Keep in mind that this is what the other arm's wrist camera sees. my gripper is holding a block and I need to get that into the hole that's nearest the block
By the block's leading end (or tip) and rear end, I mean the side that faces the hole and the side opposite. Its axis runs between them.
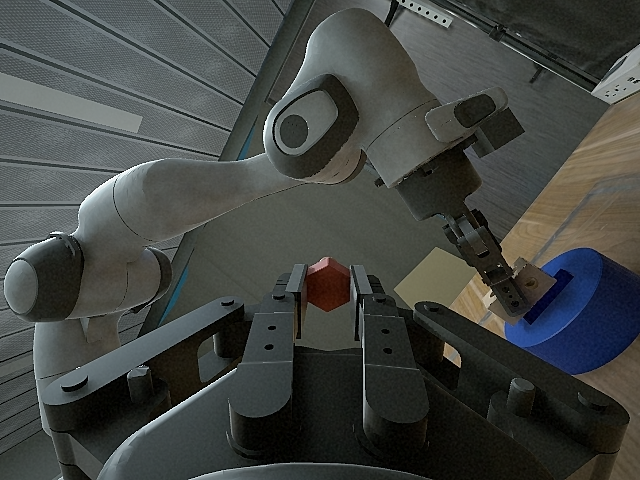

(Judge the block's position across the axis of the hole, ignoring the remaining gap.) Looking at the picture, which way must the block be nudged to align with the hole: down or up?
Up
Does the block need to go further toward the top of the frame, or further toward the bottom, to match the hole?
Further toward the top
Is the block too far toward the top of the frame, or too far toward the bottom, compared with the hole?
Too far toward the bottom
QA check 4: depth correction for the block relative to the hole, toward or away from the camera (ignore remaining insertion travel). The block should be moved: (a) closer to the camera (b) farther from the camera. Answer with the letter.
b
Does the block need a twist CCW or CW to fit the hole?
It needs a 5.2° twist CCW.
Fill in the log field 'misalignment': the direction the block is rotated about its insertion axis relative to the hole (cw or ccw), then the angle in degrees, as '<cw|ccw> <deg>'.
cw 5.2
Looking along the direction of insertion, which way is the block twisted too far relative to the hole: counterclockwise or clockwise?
clockwise
